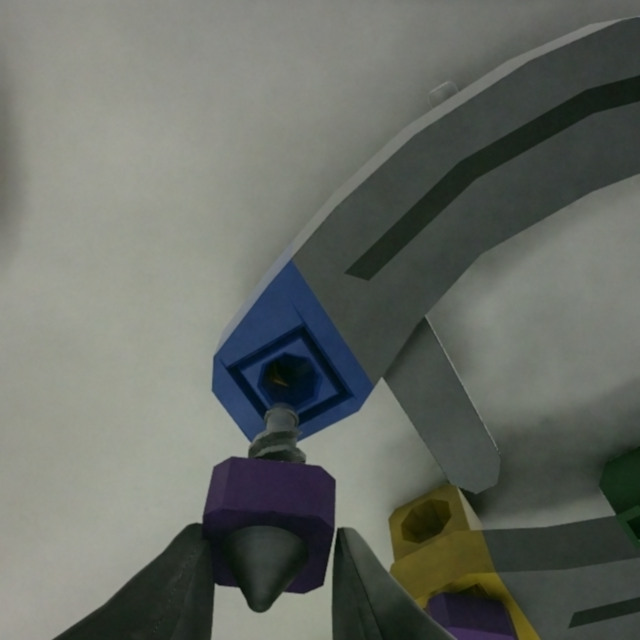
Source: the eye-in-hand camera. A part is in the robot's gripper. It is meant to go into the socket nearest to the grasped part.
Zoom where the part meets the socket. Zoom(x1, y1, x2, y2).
zoom(170, 320, 410, 560)
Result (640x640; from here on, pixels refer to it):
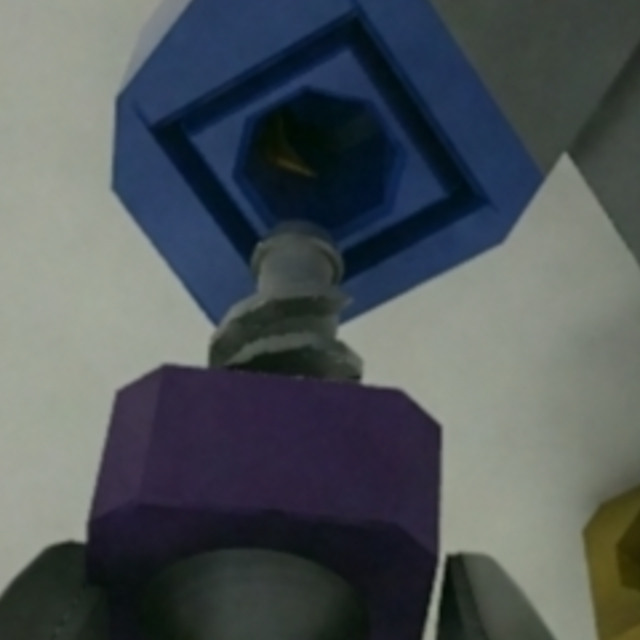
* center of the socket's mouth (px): [319, 165]
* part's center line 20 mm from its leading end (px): [275, 444]
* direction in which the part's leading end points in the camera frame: [0.04, -0.57, 0.82]
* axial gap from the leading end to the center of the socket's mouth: 8.6 mm
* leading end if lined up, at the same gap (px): [314, 216]
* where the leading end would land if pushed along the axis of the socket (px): [305, 191]
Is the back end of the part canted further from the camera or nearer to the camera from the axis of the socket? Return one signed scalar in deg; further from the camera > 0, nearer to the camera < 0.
14
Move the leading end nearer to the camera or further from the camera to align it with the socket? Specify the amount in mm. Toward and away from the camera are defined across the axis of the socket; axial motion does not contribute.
2.5 mm nearer
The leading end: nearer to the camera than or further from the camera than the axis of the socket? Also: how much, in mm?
2.5 mm further
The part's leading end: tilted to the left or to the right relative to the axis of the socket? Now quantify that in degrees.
0 deg
